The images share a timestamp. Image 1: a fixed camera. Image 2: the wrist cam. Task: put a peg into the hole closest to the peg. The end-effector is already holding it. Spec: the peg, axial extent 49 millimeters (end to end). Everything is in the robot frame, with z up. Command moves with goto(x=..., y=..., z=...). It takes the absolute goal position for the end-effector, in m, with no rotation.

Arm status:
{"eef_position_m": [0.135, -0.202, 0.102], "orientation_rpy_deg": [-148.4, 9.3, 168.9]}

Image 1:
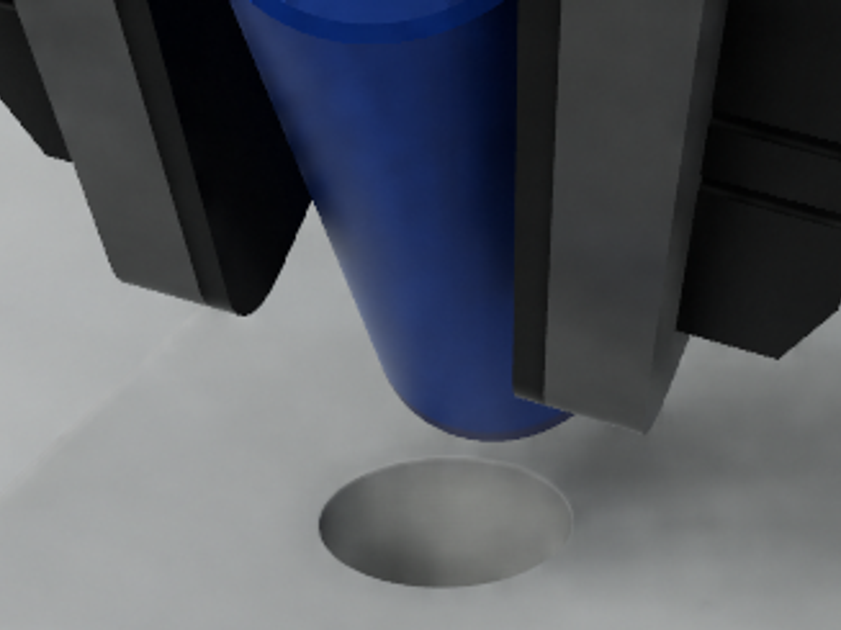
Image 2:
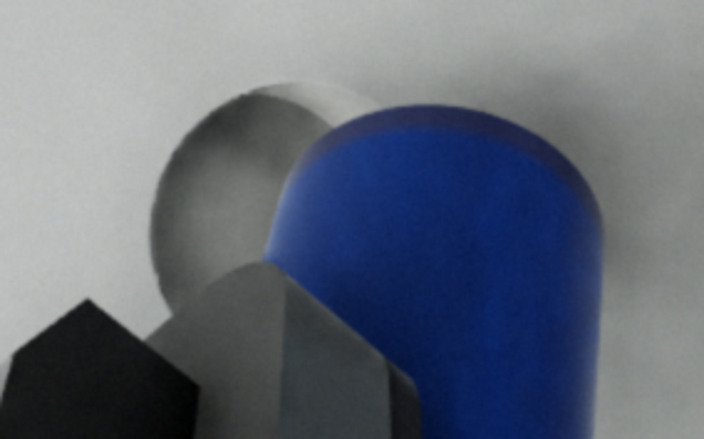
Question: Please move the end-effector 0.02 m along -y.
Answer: goto(x=0.135, y=-0.222, z=0.102)
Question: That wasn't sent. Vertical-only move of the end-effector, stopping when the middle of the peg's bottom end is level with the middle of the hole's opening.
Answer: goto(x=0.135, y=-0.202, z=0.089)
